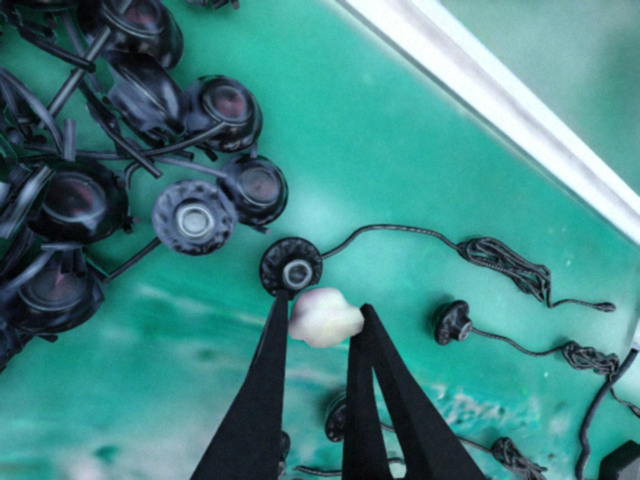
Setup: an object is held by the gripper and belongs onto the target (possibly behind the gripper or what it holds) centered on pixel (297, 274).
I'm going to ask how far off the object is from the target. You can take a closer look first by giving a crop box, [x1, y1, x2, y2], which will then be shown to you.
[260, 220, 400, 360]
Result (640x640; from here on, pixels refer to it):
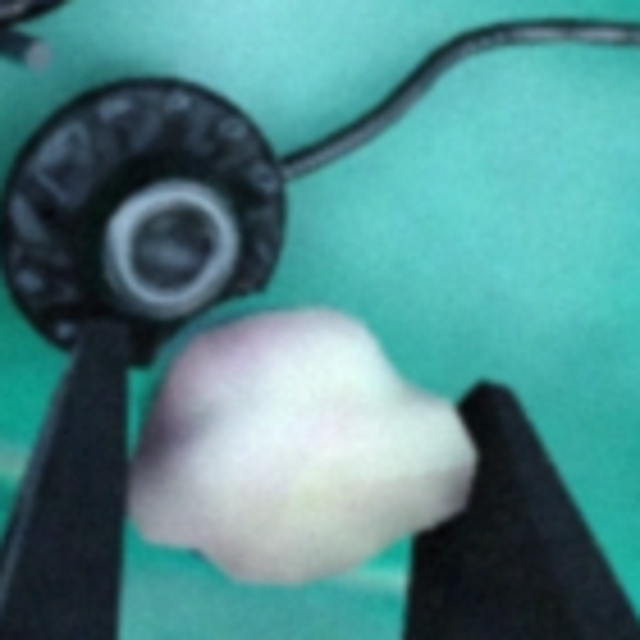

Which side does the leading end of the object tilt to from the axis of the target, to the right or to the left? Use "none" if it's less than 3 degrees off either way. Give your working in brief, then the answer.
Leading end at (266, 413)
10 mm back along its center line: (284, 464)
If it were straight, that would be at (306, 456)
The difference has a component of 21.2 px to the left
At about 10.46 px/mm, that's 21.2 / 10.46 = 2.0 mm
Its back end leans asin(2.0 / 10) = 12° that way, so its leading end points to the right
So: Right

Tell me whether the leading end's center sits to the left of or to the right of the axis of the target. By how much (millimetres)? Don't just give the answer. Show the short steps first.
Leading end at (266, 413), target at (173, 250)
Gap along the axis ≈ 46.4 mm
Pushed straight on, it lands at (135, 271)
Its miss has a component of 38.2 px to the left
Scale that way ≈ 7.63 px/mm
Offset = 38.2 / 7.63 = 5.0 mm
So: Left, 5.0 mm

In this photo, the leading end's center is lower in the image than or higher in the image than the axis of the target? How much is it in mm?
Lower, 2.3 mm

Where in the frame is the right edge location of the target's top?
(241, 242)

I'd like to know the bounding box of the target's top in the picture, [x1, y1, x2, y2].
[102, 179, 240, 319]

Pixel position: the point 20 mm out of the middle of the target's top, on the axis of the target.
(224, 299)

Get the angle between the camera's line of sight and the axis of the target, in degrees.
24 degrees

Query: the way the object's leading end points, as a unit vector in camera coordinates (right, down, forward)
[-0.17, -0.24, 0.96]

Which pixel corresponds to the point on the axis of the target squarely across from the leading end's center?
(314, 384)
